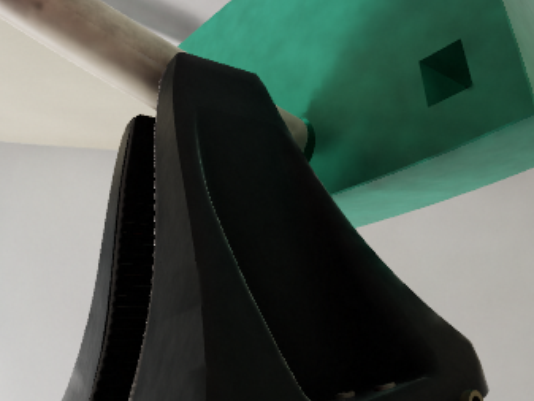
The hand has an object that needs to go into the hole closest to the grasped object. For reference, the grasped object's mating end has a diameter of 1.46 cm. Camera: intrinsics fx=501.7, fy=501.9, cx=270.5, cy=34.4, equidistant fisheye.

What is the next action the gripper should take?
Tilt the object's back end 11.3° down in the image and 12.5° towards the camera, pivoting on its leading end. Shift the object 0.07 cm up in the image and 0.32 cm away from the camera. Then guide it straight in.

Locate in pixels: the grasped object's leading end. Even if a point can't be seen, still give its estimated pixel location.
(293, 149)

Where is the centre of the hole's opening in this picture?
(294, 146)

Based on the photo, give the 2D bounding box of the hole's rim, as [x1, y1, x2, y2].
[274, 117, 315, 176]

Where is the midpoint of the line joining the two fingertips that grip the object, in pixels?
(196, 114)

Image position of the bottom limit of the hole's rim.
(285, 176)

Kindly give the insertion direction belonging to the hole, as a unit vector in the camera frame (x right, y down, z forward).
[0.77, 0.34, 0.53]

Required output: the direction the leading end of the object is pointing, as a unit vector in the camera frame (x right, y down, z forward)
[0.81, 0.51, 0.30]

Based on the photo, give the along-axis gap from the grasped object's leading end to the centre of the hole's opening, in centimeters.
0.25 cm

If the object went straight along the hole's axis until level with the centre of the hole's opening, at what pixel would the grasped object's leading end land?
(301, 151)
